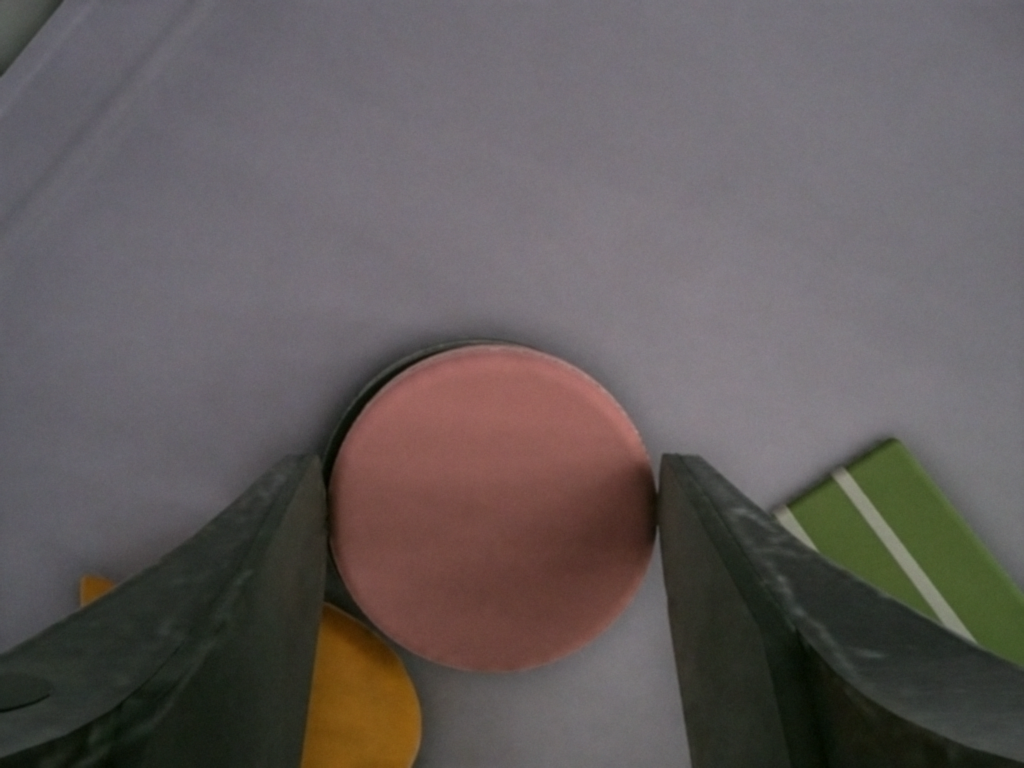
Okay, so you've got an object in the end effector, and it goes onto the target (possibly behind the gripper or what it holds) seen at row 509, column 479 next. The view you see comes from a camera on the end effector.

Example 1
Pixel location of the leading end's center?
(493, 497)

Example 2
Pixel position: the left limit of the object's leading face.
(338, 494)

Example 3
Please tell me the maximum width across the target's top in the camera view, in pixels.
324 px

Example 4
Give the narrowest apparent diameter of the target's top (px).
309 px

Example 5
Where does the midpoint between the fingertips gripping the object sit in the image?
(490, 444)

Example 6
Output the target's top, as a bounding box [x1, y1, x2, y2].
[318, 349, 639, 660]

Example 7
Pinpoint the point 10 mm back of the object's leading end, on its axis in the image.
(492, 518)

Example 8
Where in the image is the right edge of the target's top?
(641, 510)

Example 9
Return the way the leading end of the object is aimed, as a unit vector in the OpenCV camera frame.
[0.00, -0.19, 0.98]

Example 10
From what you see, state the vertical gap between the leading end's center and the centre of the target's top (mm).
1.9 mm

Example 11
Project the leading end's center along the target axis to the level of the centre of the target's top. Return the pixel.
(493, 493)

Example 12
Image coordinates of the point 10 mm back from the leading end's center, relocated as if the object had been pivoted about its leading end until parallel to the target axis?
(494, 517)

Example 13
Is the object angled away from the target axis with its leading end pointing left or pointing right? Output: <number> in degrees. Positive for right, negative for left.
1

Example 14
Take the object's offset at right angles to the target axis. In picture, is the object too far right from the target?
Yes

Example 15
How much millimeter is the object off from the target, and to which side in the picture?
2.0 mm to the right

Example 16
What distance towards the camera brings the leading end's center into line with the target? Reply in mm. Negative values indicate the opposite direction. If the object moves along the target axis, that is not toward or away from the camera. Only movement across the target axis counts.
-2.4

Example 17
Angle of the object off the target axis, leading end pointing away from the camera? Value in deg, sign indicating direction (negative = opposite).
0

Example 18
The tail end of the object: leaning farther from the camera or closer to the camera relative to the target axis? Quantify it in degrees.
0°
